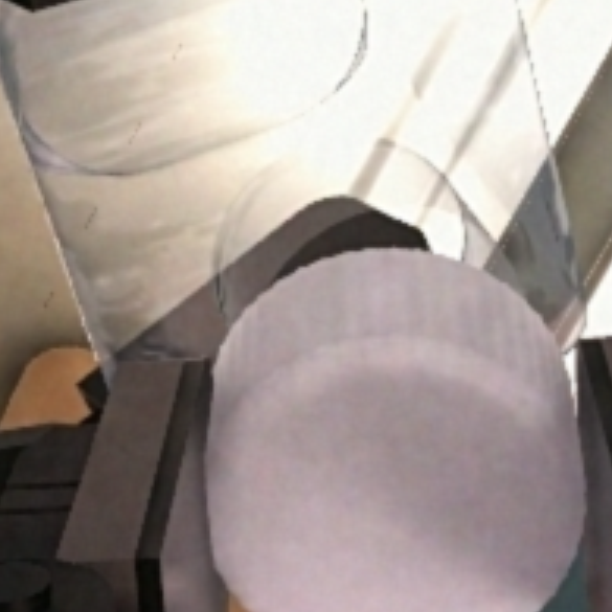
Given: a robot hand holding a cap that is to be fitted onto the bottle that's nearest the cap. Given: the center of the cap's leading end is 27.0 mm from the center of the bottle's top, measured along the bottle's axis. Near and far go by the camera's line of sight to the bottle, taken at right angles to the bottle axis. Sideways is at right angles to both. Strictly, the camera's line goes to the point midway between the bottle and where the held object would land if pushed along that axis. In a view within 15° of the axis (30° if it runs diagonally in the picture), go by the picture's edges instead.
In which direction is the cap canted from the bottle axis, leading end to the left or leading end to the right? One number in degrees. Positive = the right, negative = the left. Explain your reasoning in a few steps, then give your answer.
Leading end at x=389, y=410
10 mm back along its center line: x=391, y=476
If it were straight, that would be at x=426, y=473
The difference has a component of 31.4 px to the left
At about 13.13 px/mm, that's 31.4 / 13.13 = 2.4 mm
Its tail end leans asin(2.4 / 10) = 14° that way, so its leading end points to the right
So: 14
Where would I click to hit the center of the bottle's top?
x=339, y=257
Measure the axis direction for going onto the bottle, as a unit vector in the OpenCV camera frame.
[-0.24, -0.38, 0.90]
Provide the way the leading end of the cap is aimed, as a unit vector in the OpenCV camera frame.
[0.04, -0.39, 0.92]
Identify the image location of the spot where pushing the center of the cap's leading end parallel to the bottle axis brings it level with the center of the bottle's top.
x=306, y=265
